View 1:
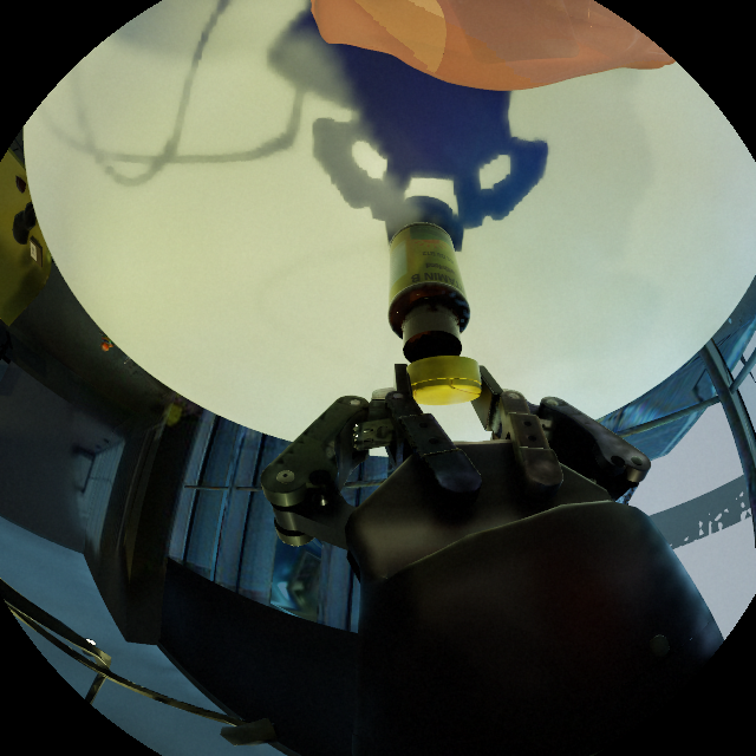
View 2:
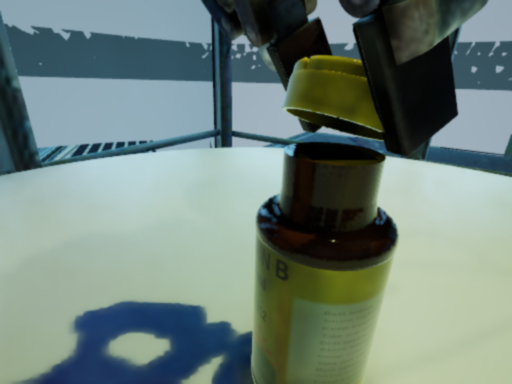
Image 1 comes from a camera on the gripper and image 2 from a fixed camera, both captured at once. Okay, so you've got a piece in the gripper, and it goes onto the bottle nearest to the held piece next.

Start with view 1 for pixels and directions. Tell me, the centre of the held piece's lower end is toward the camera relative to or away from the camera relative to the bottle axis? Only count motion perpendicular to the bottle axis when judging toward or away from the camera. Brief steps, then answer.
View 1: leading end at (442, 368), bottle at (432, 350)
View 2: leading end at (336, 125), bottle at (332, 151)
Let g be the gap along the axis, d the offset away from view 1's camera, and s the offset to the right in view 1
s ≈ 4.4 mm
In view 1 it looks 9.8 mm out along the axis: 0.78 g + 0.63 d - 0.01 s = 9.8
In view 2 it looks 9.1 mm out along the axis: 0.98 g + 0.17 d + 0.13 s = 9.1
Solving: g = 7.6 mm, d = 6.2 mm
Answer: away

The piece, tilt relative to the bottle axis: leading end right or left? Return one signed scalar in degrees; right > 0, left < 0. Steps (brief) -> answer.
Leading end at (442, 368)
10 mm back along its center line: (443, 386)
If it were straight, that would be at (444, 383)
The difference has a component of 0.5 px left
At about 1.89 px/mm, that's 0.5 / 1.89 = 0.3 mm
Its rear end leans asin(0.3 / 10) = 2° that way, so its leading end points right
Answer: 2

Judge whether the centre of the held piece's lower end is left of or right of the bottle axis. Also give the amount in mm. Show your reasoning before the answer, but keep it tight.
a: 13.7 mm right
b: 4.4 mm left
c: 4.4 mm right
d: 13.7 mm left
Leading end at (442, 368), bottle at (432, 350)
Gap along the axis ≈ 7.7 mm
Pushed straight on, it lands at (441, 356)
Its miss has a component of 8.0 px right
Scale that way ≈ 1.82 px/mm
Offset = 8.0 / 1.82 = 4.4 mm
Answer: c

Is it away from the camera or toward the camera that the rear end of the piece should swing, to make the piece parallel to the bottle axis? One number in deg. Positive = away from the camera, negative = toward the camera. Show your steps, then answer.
If it were straight, the piece would be seen about 55° from end-on
It's seen about 73° from end-on
Its rear end leans 73 - 55 = 18° away from the camera, so its leading end points toward the camera
Answer: -18
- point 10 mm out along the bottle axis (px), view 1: (433, 365)
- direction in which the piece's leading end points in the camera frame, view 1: [0.00, -0.96, 0.27]
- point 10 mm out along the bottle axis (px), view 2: (336, 120)
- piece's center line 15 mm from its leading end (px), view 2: (352, 80)
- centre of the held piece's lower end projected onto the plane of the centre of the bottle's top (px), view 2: (334, 147)
